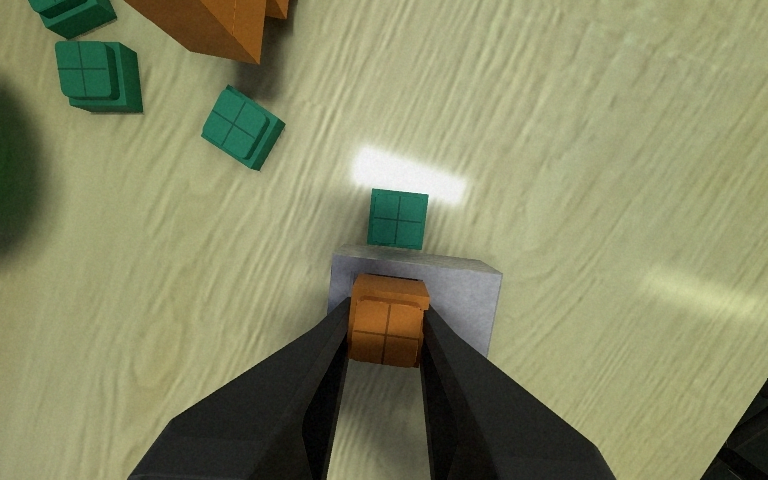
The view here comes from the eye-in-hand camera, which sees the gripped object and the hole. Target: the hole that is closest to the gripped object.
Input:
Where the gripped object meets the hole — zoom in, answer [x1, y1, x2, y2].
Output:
[280, 200, 460, 380]
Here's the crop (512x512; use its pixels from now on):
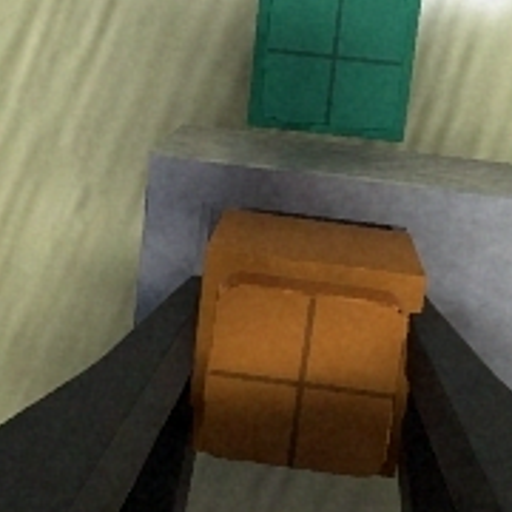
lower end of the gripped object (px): (304, 308)

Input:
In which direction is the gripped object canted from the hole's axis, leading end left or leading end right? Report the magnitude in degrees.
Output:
1° right
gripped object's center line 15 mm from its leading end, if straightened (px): (304, 349)
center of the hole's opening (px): (292, 312)
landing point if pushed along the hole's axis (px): (305, 304)
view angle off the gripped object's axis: 25°
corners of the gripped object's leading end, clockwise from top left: (224, 208), (410, 232), (382, 405), (204, 381)
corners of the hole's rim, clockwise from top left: (201, 201), (406, 227), (378, 419), (181, 395)
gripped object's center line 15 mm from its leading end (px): (302, 352)

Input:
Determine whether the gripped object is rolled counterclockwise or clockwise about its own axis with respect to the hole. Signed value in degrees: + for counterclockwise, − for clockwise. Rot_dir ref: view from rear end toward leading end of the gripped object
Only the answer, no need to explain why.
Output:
0

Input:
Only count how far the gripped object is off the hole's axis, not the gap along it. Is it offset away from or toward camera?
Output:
Toward

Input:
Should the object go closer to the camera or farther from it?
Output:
Farther

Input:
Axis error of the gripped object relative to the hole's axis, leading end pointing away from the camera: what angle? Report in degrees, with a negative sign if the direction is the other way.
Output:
-2

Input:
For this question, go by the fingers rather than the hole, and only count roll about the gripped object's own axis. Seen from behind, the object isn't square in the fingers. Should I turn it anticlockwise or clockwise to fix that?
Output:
anticlockwise
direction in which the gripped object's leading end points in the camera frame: [0.03, -0.16, 0.99]
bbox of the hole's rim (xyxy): [181, 201, 406, 419]
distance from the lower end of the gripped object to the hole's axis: 2.7 mm
